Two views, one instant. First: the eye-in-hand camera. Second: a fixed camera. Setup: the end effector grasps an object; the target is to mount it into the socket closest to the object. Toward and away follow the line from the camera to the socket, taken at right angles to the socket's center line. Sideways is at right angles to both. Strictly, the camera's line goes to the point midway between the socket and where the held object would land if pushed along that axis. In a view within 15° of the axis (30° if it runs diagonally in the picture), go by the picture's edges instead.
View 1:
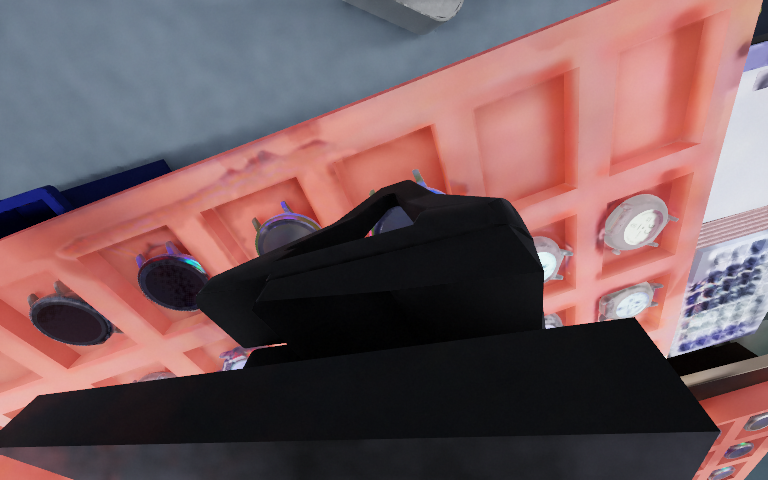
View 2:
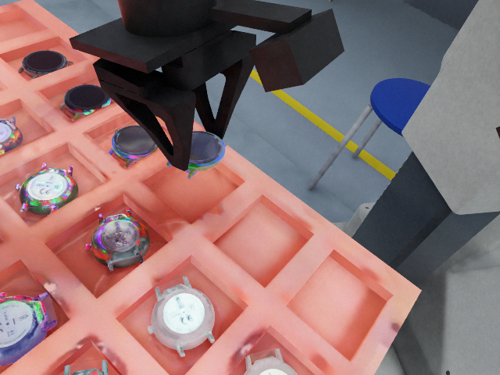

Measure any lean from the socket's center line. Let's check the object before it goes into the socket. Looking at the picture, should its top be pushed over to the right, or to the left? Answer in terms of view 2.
Right
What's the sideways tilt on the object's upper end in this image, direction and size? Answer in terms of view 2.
Left, 6°
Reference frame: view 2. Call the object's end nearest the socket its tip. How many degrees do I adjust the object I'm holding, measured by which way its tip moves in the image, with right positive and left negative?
-6°
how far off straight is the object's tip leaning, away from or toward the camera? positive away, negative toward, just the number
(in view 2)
-3°
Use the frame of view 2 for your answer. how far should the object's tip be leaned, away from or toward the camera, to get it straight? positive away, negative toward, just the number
+3°
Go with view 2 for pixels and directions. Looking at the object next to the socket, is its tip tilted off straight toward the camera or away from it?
Its tip is tilted off toward the camera.
